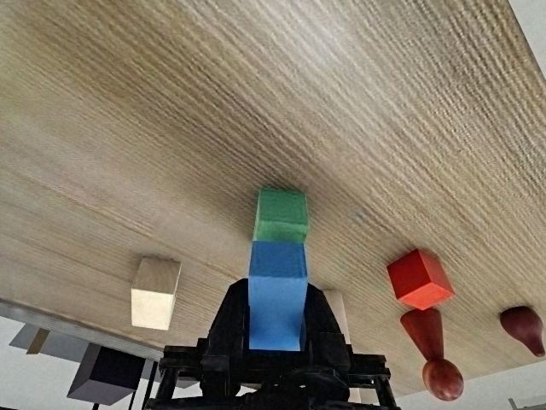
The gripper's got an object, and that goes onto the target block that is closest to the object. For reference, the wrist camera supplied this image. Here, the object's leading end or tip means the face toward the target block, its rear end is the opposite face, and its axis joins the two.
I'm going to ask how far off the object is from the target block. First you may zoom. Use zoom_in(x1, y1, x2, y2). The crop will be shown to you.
zoom_in(160, 170, 370, 380)
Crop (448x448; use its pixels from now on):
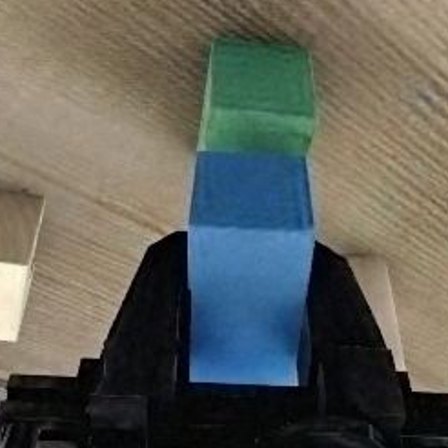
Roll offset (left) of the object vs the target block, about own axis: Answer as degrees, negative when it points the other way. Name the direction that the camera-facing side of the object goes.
5
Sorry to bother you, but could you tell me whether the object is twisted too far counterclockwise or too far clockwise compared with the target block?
Counterclockwise
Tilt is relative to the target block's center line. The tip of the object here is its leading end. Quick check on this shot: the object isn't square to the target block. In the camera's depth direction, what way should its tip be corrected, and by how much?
Toward the camera, 15°
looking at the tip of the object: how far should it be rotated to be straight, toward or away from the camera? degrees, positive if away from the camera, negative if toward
-15°
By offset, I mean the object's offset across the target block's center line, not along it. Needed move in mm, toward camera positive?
3.6 mm
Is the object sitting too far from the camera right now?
Yes
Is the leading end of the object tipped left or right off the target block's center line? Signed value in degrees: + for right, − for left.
1
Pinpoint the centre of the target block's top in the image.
(248, 182)
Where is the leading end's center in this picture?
(244, 238)
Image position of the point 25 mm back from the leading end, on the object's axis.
(244, 309)
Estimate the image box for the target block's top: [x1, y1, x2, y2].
[189, 109, 320, 241]
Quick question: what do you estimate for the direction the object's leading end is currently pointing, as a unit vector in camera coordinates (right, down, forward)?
[0.01, -0.48, 0.88]
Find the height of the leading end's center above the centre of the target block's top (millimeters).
16.4 mm
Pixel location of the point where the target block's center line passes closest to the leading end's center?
(249, 231)
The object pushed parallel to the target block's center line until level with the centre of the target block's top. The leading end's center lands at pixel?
(244, 190)
